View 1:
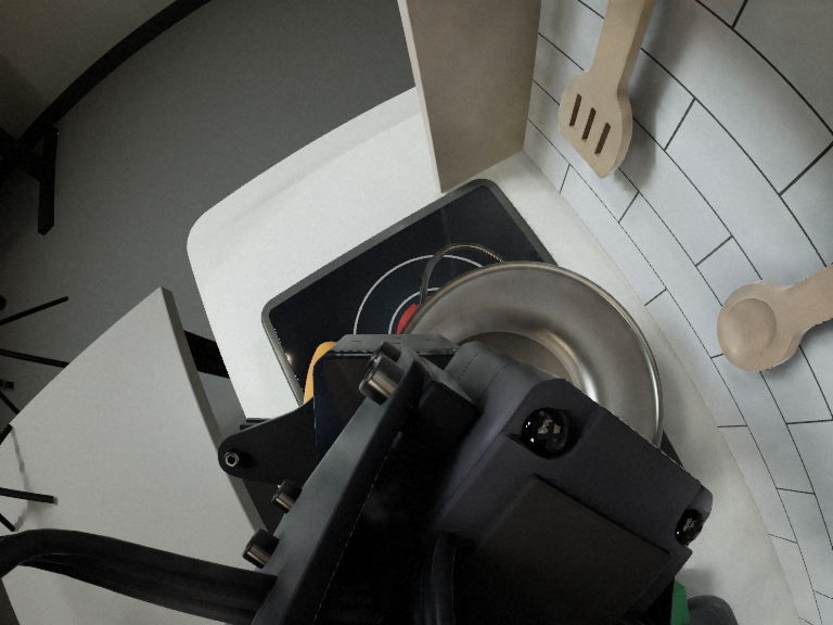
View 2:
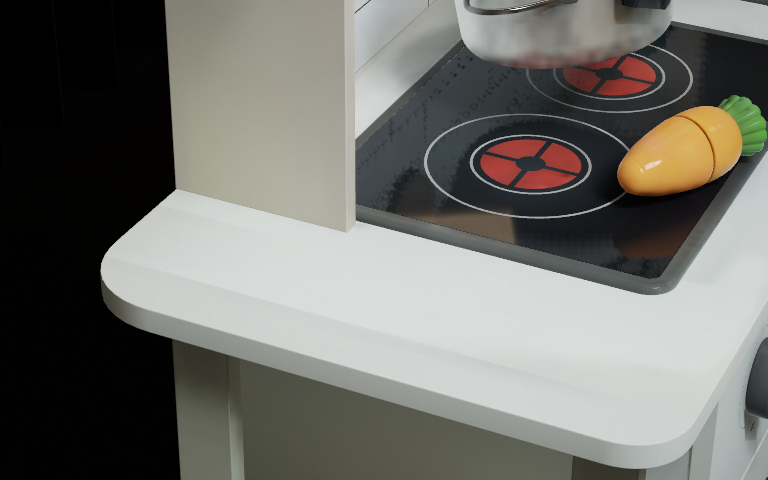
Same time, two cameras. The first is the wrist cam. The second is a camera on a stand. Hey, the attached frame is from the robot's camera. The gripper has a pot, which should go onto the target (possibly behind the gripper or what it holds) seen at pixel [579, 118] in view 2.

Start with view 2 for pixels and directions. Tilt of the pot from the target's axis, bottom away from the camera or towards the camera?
towards
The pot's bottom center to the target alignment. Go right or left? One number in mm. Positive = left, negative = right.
-7.9
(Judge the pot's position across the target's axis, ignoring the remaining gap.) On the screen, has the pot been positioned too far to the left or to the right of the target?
It has been positioned too far to the left.
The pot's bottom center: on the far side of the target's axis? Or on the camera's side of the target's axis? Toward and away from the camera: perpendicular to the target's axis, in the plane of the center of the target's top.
far side
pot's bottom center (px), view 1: (502, 414)
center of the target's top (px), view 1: (477, 415)
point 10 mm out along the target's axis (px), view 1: (477, 415)
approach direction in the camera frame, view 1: [0.14, 0.26, 0.96]
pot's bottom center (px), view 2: (568, 40)
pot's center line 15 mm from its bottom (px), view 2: (565, 12)
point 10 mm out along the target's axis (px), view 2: (580, 101)
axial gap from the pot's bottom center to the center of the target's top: 40.3 mm
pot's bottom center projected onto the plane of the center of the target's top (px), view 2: (564, 109)
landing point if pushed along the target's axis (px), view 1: (498, 415)
